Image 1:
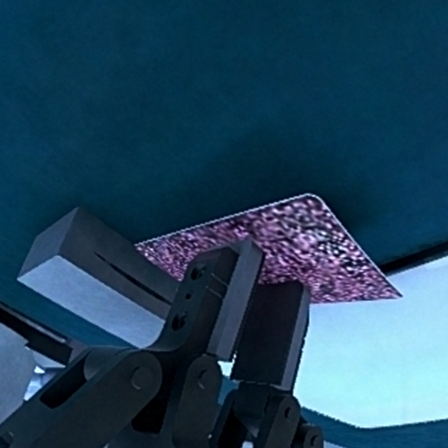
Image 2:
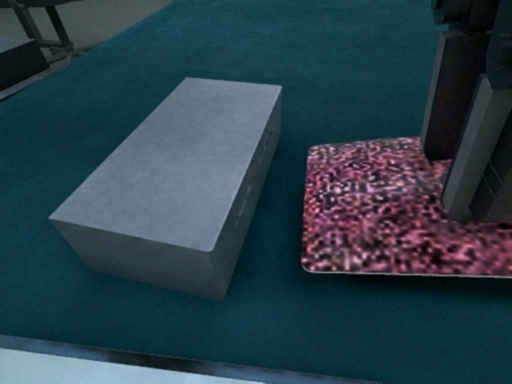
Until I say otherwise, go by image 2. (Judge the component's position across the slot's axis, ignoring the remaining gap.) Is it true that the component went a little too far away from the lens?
No

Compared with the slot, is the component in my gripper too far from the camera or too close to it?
It's too close to the camera.

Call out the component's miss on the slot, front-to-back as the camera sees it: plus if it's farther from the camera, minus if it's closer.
-3.3 mm

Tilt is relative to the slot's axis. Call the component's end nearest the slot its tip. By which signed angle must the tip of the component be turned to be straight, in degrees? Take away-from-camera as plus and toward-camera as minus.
-4°

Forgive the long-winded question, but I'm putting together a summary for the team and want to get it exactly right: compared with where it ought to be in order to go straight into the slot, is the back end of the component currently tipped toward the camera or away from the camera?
Toward

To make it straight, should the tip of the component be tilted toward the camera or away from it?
The tip should be tilted 4° toward the camera.

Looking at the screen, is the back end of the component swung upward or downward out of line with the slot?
upward

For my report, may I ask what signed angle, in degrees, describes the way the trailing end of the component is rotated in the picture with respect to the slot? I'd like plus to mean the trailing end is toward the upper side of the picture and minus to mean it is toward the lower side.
+12°

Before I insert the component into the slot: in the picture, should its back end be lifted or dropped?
Dropped

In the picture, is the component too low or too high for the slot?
It's too low in the picture.

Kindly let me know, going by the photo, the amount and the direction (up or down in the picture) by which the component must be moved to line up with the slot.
Up, 7.2 mm
